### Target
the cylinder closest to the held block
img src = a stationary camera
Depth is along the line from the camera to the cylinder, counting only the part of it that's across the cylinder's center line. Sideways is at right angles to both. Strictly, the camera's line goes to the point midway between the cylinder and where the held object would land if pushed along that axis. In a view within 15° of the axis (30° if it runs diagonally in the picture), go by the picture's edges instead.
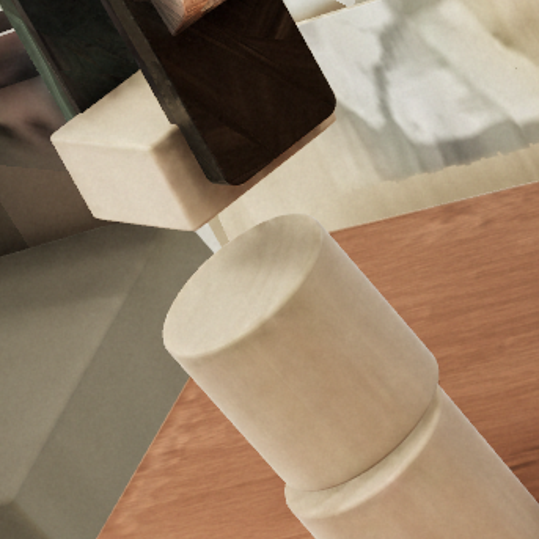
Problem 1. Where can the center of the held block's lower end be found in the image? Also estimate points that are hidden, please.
[217, 169]
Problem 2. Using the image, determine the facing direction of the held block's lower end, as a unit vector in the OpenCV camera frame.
[0.46, 0.81, 0.36]
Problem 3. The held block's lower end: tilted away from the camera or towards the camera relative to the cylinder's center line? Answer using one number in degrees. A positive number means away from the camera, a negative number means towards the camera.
-4
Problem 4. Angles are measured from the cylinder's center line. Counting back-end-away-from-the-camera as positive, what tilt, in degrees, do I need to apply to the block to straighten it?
-4 degrees
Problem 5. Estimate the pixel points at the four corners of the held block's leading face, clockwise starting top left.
[92, 220], [237, 108], [344, 117], [195, 234]
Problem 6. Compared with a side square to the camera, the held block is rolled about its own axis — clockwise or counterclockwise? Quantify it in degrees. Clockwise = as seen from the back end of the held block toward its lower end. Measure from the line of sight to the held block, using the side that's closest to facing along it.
counterclockwise, 24°
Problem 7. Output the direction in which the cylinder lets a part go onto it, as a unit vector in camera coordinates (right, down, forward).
[0.59, 0.68, 0.44]
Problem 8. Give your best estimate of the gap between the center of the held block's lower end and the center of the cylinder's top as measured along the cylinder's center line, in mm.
15 mm
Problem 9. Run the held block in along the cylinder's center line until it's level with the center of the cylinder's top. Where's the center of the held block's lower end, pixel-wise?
[280, 242]
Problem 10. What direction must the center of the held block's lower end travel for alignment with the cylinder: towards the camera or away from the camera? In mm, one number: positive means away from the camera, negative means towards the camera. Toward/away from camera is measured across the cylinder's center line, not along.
-1
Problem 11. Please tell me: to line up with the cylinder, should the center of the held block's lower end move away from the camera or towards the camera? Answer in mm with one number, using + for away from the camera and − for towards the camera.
-1
